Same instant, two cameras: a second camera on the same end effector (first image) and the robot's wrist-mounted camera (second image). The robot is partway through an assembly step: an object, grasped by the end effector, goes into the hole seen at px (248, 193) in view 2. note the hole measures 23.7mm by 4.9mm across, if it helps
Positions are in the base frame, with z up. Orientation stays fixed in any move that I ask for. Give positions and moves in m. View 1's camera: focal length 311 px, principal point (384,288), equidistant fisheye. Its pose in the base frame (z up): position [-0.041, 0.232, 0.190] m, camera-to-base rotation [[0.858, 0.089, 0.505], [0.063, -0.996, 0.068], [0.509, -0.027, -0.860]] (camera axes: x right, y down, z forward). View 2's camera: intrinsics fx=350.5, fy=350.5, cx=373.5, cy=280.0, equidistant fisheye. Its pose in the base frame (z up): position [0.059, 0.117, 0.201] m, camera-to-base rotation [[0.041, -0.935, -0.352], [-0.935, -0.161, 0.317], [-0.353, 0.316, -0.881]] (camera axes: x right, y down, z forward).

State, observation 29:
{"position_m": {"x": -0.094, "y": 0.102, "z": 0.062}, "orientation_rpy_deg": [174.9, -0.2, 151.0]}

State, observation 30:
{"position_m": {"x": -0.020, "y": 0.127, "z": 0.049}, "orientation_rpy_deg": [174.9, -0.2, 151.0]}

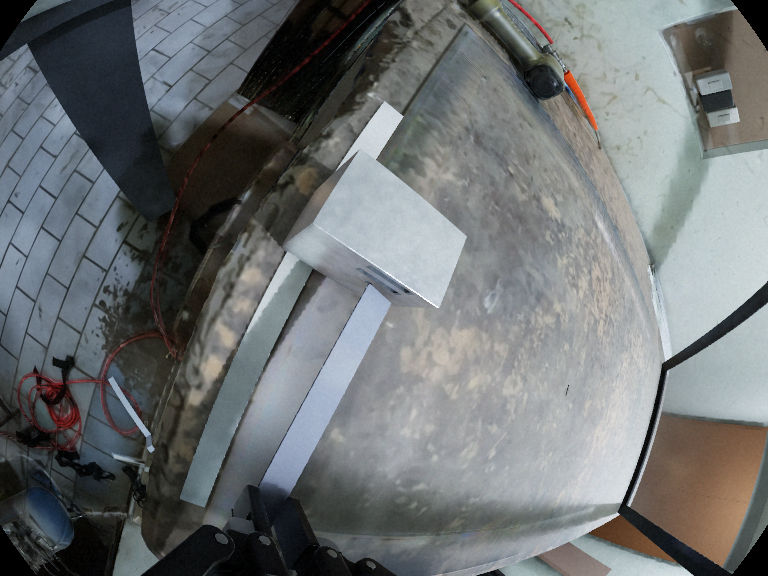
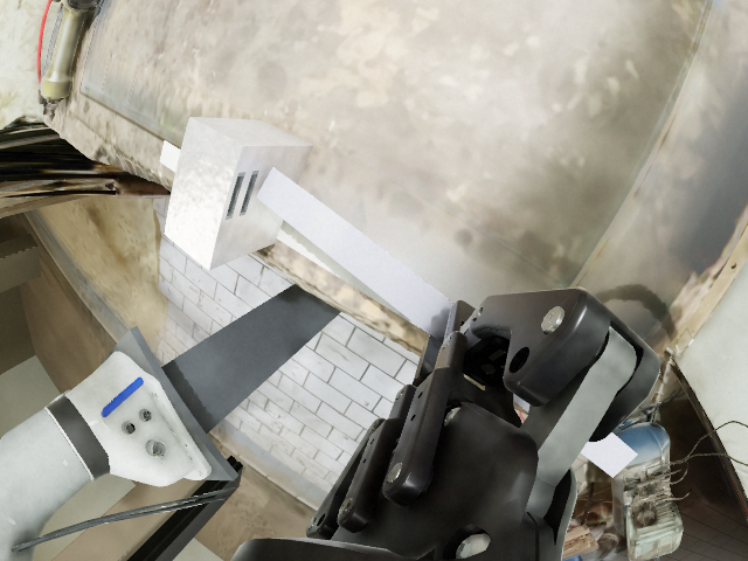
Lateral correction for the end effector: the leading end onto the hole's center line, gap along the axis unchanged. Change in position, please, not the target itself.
{"x": -0.007, "y": 0.003, "z": 0.008}
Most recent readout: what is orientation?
[174.9, -0.2, 151.0]
